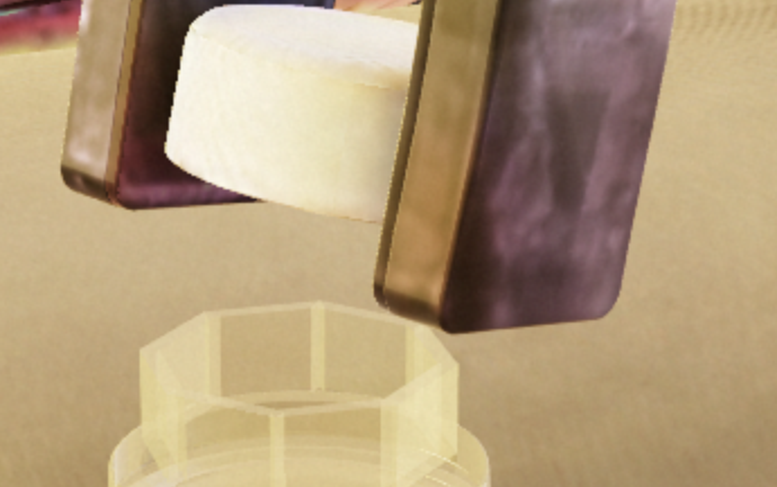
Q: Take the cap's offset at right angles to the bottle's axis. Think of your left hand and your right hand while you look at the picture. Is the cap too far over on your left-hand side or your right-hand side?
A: It's too far over on the right-hand side.
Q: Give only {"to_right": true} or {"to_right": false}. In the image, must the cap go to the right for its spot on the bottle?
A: {"to_right": false}
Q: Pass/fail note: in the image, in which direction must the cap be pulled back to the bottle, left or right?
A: Left
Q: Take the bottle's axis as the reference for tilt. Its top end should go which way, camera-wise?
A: Toward the camera.
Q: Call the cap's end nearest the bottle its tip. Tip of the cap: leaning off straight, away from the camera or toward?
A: Toward
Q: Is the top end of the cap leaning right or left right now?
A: Right
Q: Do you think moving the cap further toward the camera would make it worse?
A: No
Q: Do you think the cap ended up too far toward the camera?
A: No
